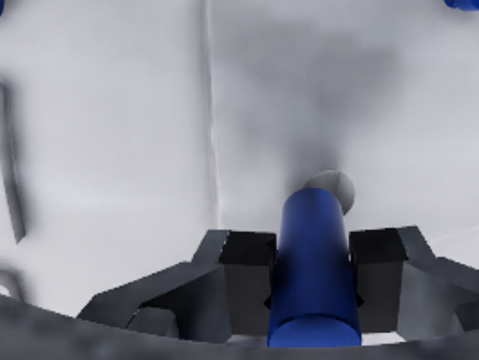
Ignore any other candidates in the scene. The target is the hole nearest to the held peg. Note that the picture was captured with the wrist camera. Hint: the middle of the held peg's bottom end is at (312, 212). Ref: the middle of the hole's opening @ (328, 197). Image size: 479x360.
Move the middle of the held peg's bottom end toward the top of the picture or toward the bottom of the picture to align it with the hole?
up
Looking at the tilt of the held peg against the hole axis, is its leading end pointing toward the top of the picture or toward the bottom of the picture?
up
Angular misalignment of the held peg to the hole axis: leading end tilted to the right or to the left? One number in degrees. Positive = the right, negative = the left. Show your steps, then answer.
Leading end at (312, 212)
30 mm back along its center line: (313, 280)
If it were straight, that would be at (353, 266)
The difference has a component of 38.5 px to the left
At about 4.7 px/mm, that's 38.5 / 4.7 = 8.2 mm
Its back end leans asin(8.2 / 30) = 16° that way, so its leading end points to the right
Answer: 16
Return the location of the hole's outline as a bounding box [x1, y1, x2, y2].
[299, 170, 355, 223]
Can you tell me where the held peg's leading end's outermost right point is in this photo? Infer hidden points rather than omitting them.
(341, 212)
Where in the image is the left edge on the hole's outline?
(299, 200)
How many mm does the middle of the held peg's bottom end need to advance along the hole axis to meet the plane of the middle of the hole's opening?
6.5 mm
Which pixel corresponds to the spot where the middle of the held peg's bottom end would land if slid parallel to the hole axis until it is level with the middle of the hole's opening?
(305, 203)
